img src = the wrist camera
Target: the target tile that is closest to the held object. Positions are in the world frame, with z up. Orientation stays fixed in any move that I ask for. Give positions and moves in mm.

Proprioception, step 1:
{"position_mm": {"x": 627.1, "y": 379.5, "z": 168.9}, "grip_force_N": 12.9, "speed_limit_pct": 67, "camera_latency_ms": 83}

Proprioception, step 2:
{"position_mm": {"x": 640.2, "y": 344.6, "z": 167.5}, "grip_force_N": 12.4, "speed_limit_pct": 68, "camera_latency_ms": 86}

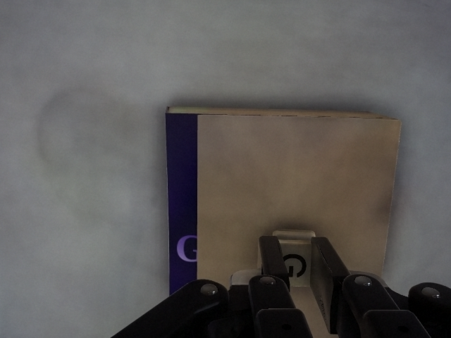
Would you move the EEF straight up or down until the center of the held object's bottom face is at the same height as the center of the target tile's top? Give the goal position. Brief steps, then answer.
Now at {"x": 640.2, "y": 344.6, "z": 167.5}
Move by {"x": 0.0, "y": 0.0, "z": -7.9}
x: 640.2 + 0.0 = 640.2
y: 344.6 + 0.0 = 344.6
z: 167.5 - 7.9 = 159.6
Answer: {"x": 640.2, "y": 344.6, "z": 159.6}
